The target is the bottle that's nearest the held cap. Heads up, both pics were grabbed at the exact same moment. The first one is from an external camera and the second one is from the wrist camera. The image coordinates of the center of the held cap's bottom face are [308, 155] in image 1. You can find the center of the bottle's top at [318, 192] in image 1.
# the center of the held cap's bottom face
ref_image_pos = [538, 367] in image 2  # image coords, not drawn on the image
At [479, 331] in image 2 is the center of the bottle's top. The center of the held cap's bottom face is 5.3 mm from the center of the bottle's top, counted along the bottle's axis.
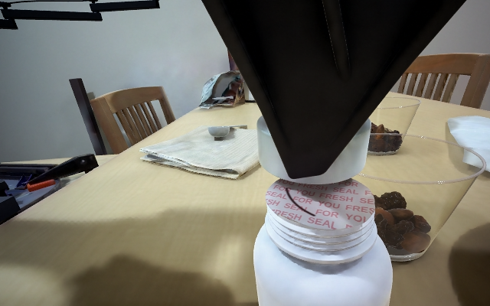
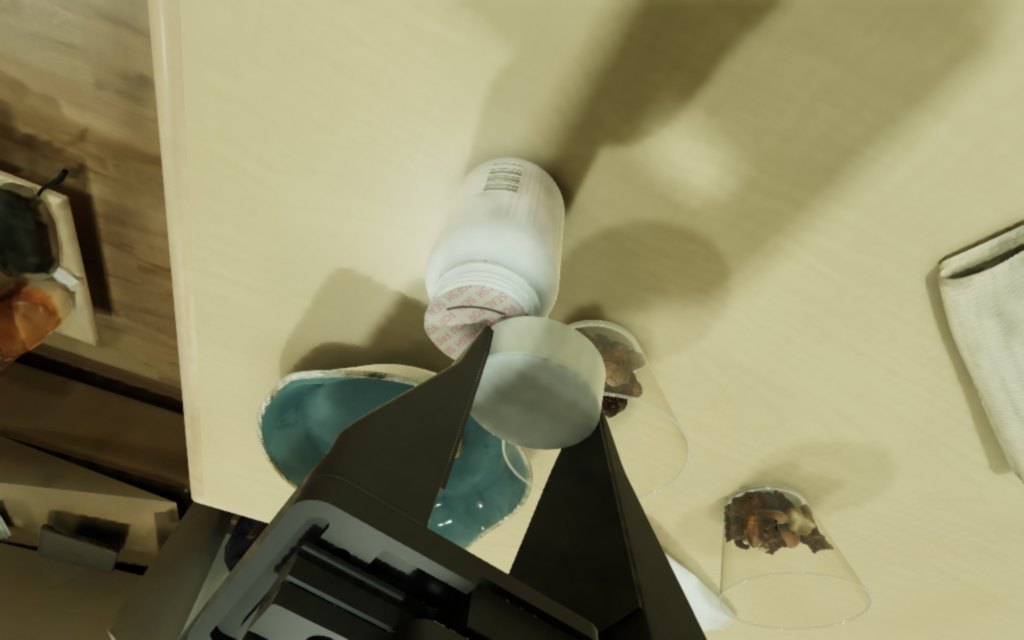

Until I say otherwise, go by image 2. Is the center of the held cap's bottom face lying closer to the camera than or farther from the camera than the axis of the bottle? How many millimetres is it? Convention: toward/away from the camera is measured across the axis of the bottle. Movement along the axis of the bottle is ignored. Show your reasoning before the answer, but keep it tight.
Image 2: leading end at [538, 367], bottle at [479, 331]
Image 1: leading end at [308, 155], bottle at [318, 192]
Let g be the gap along the axis, d the offset away from image 2's camera, and s the offset to the right in image 2
s ≈ 21.7 mm
In image 2 it looks 6.9 mm out along the axis: 0.68 g + 0.73 d - 0.07 s = 6.9
In image 1 it looks -4.1 mm across the axis (right is positive): 0.89 d - 0.46 s = -4.1
Solving: g = 5.3 mm, d = 6.6 mm
Answer: farther, 6.6 mm
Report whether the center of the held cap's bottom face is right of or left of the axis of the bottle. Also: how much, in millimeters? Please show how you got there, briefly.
Leading end at [538, 367], bottle at [479, 331]
Gap along the axis ≈ 5.3 mm
Pushed straight on, it lands at [540, 356]
Its miss has a component of 64.0 px right
Scale that way ≈ 2.95 px/mm
Offset = 64.0 / 2.95 = 21.7 mm
Answer: right, 21.7 mm
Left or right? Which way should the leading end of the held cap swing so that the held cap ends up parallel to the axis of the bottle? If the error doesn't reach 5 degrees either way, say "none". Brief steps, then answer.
Leading end at [538, 367]
10 mm back along its center line: [532, 389]
If it were straight, that would be at [536, 390]
The difference has a component of 3.8 px left
At about 3.13 px/mm, that's 3.8 / 3.13 = 1.2 mm
Its rear end leans asin(1.2 / 10) = 7° that way, so its leading end points right
Answer: left
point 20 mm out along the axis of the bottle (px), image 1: [318, 139]
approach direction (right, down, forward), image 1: [0.11, 0.93, 0.34]
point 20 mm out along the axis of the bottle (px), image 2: [468, 375]
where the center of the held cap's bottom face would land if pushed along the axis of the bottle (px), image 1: [309, 166]
